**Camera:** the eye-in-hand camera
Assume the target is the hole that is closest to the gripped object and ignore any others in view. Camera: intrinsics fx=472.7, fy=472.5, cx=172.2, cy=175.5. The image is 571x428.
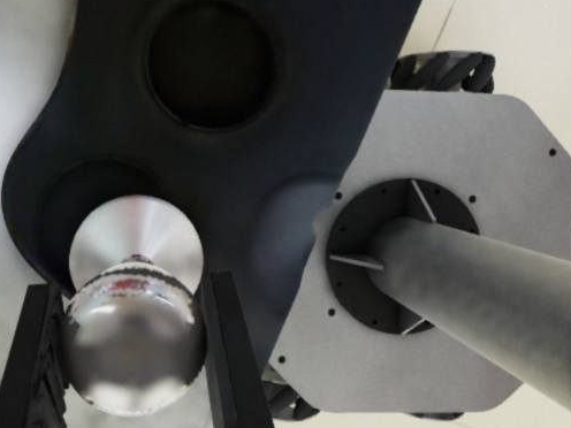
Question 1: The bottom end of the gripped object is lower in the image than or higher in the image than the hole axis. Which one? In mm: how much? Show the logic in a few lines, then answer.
Leading end at (137, 258), hole at (106, 227)
Gap along the axis ≈ 11.2 mm
Pushed straight in, it lands at (137, 252)
Its miss has a component of 25.4 px down in the image
Scale that way ≈ 2.12 px/mm
Offset = 25.4 / 2.12 = 12.0 mm
Answer: 12.0 mm lower
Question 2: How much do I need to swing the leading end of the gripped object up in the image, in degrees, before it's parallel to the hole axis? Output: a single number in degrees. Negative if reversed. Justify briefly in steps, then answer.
Leading end at (137, 258)
50 mm back along its center line: (135, 305)
If it were straight, that would be at (134, 295)
The difference has a component of 10.0 px down in the image
At about 2.88 px/mm, that's 10.0 / 2.88 = 3.5 mm
Its rear end leans asin(3.5 / 50) = 4° that way, so its leading end points up in the image
Answer: -4
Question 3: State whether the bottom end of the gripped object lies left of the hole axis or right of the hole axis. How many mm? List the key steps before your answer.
Leading end at (137, 258), hole at (106, 227)
Gap along the axis ≈ 11.2 mm
Pushed straight in, it lands at (137, 252)
Its miss has a component of 30.6 px right
Scale that way ≈ 2.16 px/mm
Offset = 30.6 / 2.16 = 14.2 mm
Answer: 14.2 mm right
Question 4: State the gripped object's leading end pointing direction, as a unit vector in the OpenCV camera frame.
[-0.06, -0.15, 0.99]
